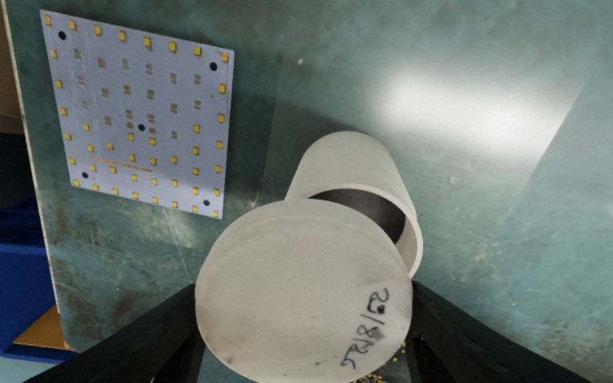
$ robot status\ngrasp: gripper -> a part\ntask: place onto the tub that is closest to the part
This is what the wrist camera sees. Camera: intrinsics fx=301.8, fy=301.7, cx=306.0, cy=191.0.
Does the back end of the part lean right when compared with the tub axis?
yes
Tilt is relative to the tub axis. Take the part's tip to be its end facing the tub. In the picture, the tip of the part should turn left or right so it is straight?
right
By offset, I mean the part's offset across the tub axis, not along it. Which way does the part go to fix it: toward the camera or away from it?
Toward the camera, 3 mm.
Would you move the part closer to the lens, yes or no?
Yes
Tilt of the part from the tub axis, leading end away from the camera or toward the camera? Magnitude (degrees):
away, 1°
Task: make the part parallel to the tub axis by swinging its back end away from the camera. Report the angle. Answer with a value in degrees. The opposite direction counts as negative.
1
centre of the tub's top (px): (346, 250)
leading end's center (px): (304, 284)
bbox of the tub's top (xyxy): [274, 182, 422, 305]
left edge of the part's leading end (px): (206, 280)
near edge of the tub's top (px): (354, 182)
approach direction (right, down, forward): [0.12, -0.43, 0.90]
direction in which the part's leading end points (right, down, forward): [0.00, -0.42, 0.91]
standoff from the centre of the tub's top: 16 mm
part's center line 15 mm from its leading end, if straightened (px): (297, 321)
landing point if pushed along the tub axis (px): (309, 254)
